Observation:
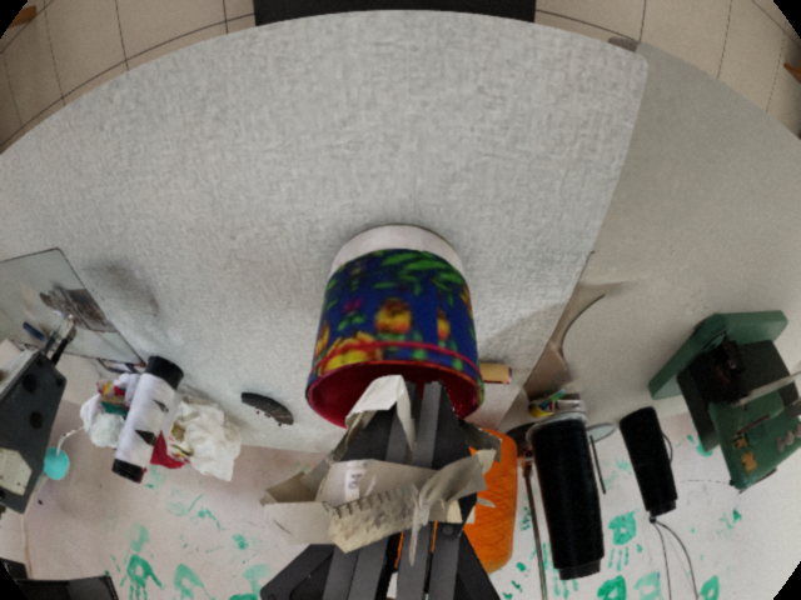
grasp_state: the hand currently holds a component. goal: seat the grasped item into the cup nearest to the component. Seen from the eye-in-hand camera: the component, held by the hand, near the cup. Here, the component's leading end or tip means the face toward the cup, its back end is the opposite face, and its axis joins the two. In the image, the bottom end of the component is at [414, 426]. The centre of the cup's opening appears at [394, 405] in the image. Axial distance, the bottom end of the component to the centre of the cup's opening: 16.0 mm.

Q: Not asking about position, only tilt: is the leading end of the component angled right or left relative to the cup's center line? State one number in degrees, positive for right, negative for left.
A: +1

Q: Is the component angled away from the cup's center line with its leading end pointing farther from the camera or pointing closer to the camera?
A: farther

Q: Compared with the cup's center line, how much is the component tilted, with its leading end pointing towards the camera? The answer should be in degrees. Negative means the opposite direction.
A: -6

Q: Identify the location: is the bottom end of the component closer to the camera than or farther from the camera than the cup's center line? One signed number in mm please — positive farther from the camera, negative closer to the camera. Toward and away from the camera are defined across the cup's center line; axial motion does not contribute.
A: -13.4

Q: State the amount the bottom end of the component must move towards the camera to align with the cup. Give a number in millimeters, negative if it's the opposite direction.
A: -13.4

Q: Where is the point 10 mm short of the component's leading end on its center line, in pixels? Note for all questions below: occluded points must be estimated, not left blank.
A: [414, 449]

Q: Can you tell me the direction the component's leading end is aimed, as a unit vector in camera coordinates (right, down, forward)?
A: [0.02, -0.65, 0.76]

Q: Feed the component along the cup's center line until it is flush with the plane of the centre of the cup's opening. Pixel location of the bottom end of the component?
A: [413, 391]

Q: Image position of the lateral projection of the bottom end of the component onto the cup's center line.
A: [394, 437]

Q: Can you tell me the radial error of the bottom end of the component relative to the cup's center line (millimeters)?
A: 15.7 mm
